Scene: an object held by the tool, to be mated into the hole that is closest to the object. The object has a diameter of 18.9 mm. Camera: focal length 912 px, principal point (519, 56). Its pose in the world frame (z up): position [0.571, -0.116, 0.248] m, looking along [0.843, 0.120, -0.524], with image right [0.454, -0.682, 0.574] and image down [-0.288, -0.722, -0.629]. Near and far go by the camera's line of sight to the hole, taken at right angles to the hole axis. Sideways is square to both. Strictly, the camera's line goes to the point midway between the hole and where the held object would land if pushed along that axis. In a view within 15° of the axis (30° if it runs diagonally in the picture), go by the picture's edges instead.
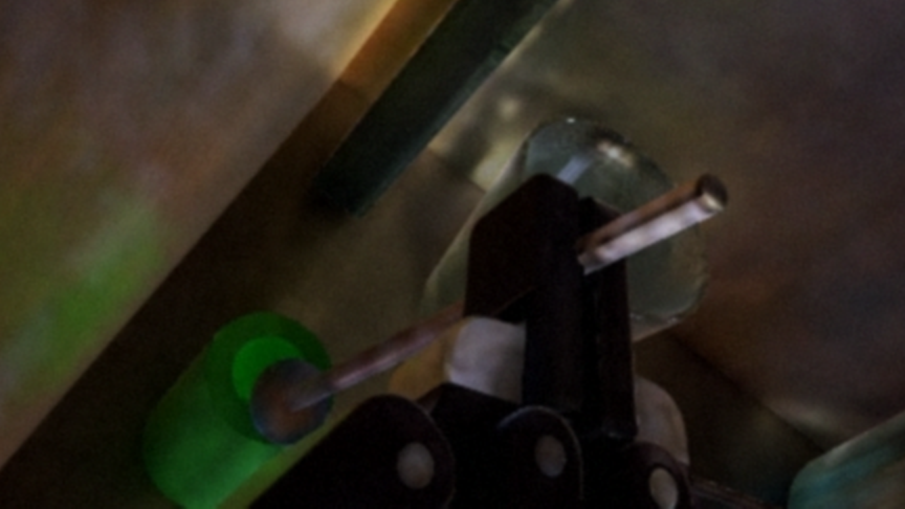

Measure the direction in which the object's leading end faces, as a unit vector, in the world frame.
[0.18, 0.14, -0.97]
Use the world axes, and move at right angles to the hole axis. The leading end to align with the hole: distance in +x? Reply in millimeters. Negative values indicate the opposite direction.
4
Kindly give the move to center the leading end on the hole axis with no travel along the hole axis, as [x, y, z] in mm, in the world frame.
[4.2, 7.1, 0.0]
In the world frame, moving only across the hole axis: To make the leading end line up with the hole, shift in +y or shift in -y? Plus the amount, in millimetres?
+y, 7 mm
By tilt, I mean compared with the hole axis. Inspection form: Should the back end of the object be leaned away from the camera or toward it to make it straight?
The back end should be leaned 10.9° away from the camera.
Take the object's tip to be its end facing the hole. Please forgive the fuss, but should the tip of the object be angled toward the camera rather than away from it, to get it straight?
Yes
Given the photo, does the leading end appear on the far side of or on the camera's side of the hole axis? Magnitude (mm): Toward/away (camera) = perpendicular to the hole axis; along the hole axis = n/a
Camera's side, 5 mm
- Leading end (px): (288, 401)
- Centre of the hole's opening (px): (273, 375)
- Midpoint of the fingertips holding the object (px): (545, 215)
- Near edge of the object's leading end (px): (258, 431)
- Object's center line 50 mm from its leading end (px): (393, 349)
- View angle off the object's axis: 24.8°
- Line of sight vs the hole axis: 34.6°
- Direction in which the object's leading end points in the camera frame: [-0.58, 0.46, 0.68]
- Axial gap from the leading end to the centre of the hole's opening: 4 mm
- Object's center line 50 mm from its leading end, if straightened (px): (398, 294)
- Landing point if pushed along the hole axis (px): (280, 409)
